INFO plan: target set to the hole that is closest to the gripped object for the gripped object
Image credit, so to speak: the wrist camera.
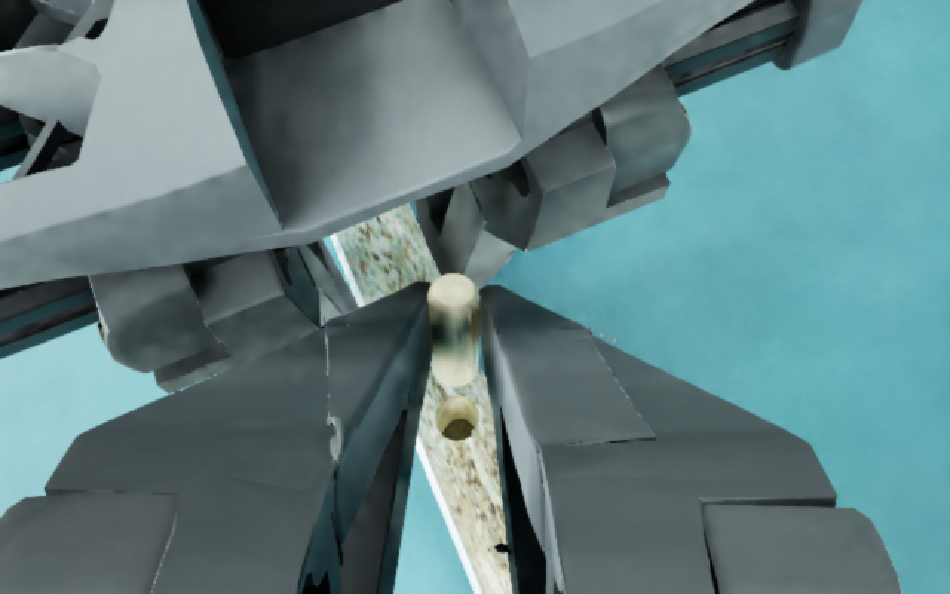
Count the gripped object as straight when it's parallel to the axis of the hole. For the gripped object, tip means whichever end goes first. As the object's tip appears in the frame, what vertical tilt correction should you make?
Tip tilted up
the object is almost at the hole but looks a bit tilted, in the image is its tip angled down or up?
its tip is angled down.
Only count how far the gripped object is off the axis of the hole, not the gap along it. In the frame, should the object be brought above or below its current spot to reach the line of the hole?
Below
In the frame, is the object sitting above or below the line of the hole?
Above
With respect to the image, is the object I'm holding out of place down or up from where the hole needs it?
up
